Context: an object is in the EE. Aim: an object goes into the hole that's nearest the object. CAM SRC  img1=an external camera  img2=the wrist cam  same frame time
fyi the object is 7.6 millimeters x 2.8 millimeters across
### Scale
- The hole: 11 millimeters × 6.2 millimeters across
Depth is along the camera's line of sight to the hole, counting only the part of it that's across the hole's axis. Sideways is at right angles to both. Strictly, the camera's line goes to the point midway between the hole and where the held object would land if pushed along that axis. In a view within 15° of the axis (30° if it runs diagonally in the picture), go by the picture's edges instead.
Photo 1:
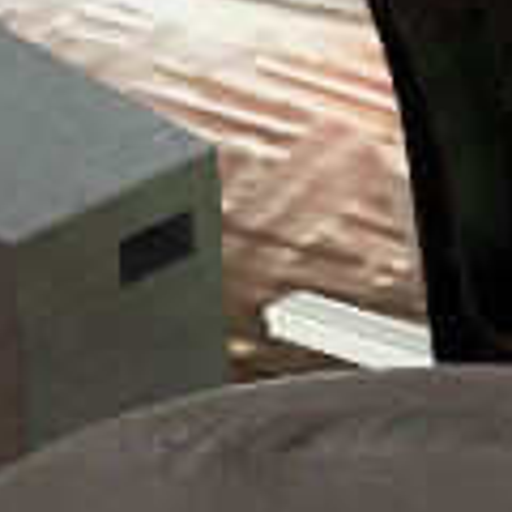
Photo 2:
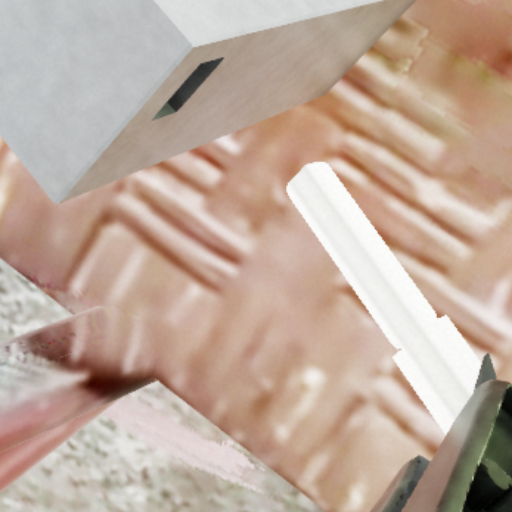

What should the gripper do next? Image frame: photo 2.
Tilt the object's tail end 5 degrees right and 10 degrees away from the camera, pivoting on its leading end. Move the object 4.1 mm left. Then guide it straight in.
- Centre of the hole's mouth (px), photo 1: [157, 247]
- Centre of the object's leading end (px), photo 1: [282, 311]
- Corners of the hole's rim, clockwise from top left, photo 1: [117, 242], [192, 206], [195, 252], [121, 288]
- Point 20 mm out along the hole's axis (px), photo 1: [272, 315]
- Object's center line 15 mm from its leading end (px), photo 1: [372, 340]
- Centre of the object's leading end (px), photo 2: [303, 173]
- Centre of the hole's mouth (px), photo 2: [188, 88]
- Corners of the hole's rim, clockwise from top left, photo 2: [200, 63], [226, 56], [176, 112], [149, 121]
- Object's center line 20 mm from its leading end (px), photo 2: [398, 307]
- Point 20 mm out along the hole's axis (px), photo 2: [290, 209]
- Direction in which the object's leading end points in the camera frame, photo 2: [-0.56, -0.74, 0.37]
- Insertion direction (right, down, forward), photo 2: [-0.65, -0.73, 0.19]
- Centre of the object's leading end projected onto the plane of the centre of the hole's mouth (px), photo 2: [212, 68]
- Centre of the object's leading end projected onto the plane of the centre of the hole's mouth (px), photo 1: [181, 251]
